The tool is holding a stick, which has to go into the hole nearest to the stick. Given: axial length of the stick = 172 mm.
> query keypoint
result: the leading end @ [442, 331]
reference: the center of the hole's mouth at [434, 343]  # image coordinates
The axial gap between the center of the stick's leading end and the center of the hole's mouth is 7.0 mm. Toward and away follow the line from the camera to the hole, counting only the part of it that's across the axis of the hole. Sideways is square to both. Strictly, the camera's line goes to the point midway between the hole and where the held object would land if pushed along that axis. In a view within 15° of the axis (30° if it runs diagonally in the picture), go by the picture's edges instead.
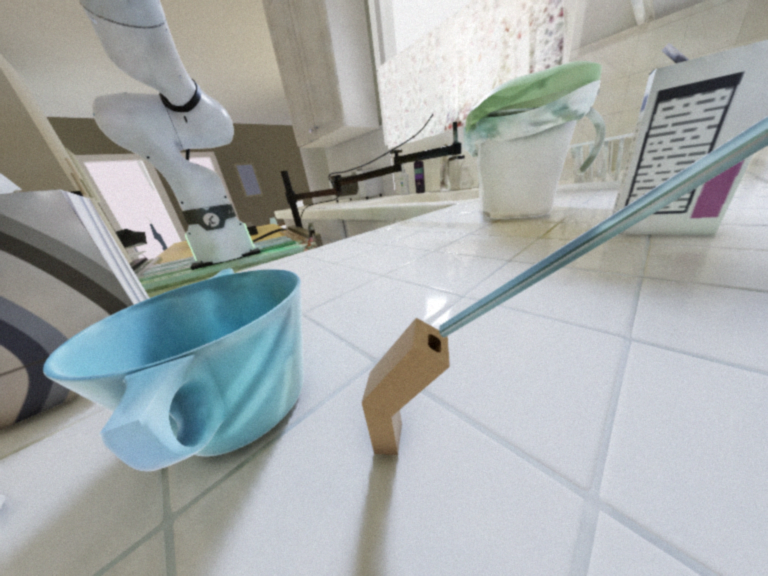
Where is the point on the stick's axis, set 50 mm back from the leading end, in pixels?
[635, 211]

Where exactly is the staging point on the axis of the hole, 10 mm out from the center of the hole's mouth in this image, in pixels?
[453, 324]

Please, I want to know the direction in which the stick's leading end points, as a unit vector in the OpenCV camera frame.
[-0.63, 0.57, 0.53]

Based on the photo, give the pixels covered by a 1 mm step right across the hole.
3.2

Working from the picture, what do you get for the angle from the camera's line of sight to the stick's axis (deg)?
62.6°

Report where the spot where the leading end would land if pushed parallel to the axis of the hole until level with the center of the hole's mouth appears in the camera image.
[429, 344]

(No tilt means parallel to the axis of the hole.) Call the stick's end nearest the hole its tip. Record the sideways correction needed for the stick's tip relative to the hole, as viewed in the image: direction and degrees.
Right, 11.7°

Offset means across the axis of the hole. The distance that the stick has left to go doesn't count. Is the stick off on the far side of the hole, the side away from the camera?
No

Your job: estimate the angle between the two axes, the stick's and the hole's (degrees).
12.2°
